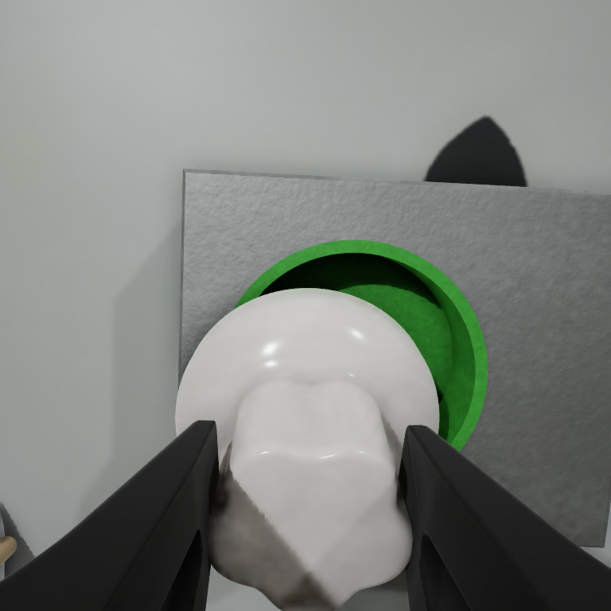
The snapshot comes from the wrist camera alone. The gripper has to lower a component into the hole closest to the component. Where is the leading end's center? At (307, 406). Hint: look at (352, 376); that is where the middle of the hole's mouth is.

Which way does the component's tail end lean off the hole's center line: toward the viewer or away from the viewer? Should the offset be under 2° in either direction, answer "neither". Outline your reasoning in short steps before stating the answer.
If it were straight, the component would be seen about 19° from end-on
It's seen about 28° from end-on
Its tail end leans 28 - 19 = 9° away from the viewer, so its leading end points toward the viewer
So: Away
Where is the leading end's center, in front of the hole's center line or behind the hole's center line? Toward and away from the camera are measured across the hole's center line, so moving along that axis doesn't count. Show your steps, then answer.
Leading end at (307, 406), hole at (352, 376)
Gap along the axis ≈ 4.9 mm
Pushed straight in, it lands at (307, 399)
Its miss has a component of 17.0 px away from the viewer
Scale that way ≈ 4.61 px/mm
Offset = 17.0 / 4.61 = 3.7 mm
So: Behind
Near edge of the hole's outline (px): (336, 253)
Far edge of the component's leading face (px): (322, 509)
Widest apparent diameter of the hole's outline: 246 px
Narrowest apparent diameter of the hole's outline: 238 px
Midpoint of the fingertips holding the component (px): (309, 454)
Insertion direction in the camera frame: [0.01, -0.13, 0.99]
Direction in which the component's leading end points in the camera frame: [-0.01, -0.29, 0.96]
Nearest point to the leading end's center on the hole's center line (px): (354, 382)
